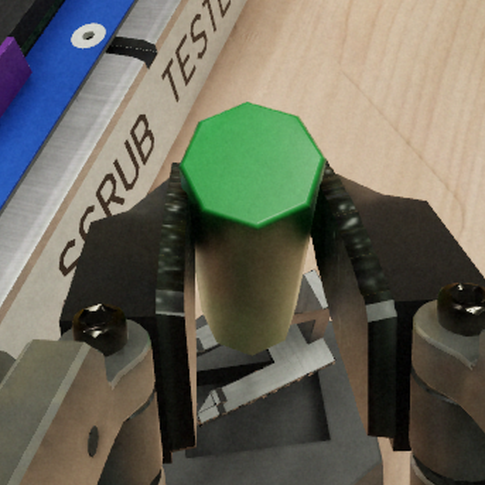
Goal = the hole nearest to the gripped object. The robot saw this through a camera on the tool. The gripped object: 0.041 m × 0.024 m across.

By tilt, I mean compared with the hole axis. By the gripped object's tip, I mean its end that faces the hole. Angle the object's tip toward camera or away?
toward
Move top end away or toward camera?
away
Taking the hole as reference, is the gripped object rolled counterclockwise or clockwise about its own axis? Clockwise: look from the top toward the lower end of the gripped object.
counterclockwise
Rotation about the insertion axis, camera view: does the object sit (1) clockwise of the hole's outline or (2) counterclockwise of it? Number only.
2
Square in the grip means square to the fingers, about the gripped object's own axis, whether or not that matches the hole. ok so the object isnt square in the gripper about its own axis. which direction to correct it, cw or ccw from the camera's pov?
cw
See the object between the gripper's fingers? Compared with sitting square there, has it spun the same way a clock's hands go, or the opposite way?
It has spun the opposite way to a clock's hands, by 22°.
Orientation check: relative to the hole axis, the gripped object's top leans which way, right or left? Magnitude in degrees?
right, 5 degrees
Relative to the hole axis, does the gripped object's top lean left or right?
right
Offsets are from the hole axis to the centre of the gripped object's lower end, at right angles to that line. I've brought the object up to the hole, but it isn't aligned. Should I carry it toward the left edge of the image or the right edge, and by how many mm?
The left edge, 4 mm
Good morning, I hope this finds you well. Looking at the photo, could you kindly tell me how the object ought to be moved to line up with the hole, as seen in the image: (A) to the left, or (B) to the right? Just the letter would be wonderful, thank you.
A
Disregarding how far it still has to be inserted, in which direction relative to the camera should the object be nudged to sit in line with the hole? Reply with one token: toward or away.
toward
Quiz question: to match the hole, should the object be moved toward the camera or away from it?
Toward it
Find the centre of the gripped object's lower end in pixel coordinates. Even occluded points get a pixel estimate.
[249, 354]
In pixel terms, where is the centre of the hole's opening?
[251, 405]
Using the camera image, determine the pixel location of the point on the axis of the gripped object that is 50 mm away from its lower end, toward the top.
[250, 298]
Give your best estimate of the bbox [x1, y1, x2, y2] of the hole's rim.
[180, 354, 330, 458]
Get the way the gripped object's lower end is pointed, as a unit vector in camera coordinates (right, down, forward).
[0.08, 0.52, 0.85]
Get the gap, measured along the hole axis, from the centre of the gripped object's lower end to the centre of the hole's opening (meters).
0.027 m
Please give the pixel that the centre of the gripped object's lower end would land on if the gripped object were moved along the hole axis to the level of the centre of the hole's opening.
[262, 391]
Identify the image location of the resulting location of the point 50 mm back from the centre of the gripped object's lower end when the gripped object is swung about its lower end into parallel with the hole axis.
[217, 265]
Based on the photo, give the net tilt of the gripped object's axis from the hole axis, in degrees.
13 degrees
